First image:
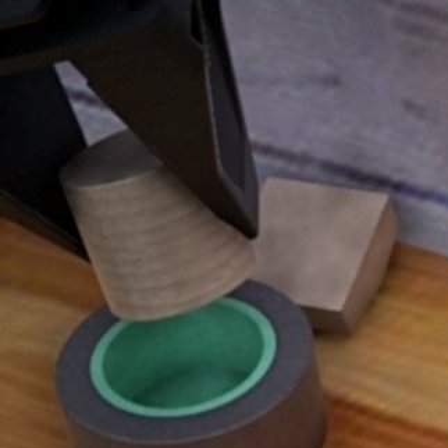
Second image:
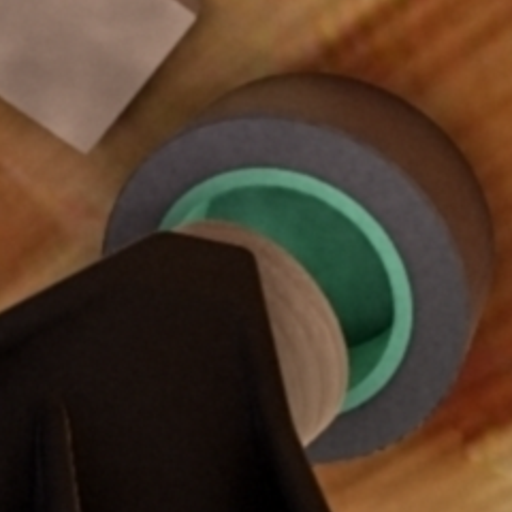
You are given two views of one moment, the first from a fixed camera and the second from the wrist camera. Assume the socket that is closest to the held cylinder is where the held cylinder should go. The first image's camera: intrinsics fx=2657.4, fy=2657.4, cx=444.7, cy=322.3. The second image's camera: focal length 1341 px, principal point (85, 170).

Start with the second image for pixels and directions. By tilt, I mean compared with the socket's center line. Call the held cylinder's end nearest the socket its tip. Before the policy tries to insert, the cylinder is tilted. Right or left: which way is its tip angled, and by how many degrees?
Right, 16.8 degrees
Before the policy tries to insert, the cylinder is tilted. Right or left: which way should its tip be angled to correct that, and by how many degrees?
Left, 16.8 degrees
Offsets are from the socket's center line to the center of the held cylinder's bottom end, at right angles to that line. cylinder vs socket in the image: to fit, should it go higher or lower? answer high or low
low
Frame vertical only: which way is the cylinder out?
Toward the top
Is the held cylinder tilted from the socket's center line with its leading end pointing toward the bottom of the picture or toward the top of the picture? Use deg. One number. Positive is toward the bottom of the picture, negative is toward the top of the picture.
-7.1
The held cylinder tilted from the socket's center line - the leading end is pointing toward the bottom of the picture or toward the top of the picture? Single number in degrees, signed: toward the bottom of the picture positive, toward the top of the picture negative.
-7.1
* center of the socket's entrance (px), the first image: (183, 354)
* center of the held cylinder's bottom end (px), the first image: (185, 283)
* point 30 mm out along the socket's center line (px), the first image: (156, 235)
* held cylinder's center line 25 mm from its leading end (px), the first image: (141, 168)
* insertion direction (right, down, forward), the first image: [0.11, 0.77, 0.63]
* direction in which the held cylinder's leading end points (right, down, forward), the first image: [0.30, 0.87, 0.40]
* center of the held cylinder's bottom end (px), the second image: (241, 331)
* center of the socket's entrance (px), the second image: (274, 297)
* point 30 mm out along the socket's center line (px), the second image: (201, 399)
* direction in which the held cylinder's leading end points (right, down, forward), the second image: [0.65, -0.38, 0.66]
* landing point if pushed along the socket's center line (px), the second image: (282, 276)
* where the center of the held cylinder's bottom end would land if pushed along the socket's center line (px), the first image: (200, 352)
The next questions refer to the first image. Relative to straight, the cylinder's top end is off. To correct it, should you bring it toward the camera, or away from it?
toward
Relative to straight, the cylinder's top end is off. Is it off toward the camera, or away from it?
away
